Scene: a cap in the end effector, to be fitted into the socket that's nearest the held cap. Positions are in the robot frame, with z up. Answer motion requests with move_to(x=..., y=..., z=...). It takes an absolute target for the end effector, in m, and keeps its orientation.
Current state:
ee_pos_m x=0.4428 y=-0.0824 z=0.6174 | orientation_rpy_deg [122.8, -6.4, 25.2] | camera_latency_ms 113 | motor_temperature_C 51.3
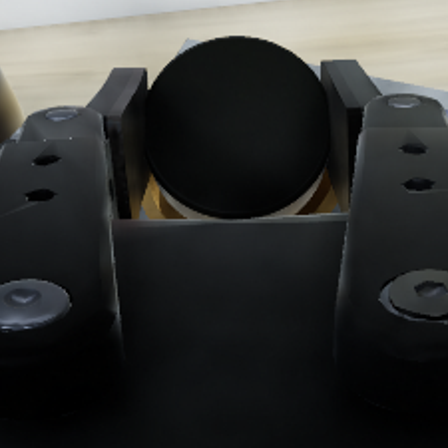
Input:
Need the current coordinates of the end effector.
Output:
x=0.4428 y=-0.0824 z=0.6174
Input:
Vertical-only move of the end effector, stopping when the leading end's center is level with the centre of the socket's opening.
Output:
move_to(x=0.4428, y=-0.0824, z=0.6069)
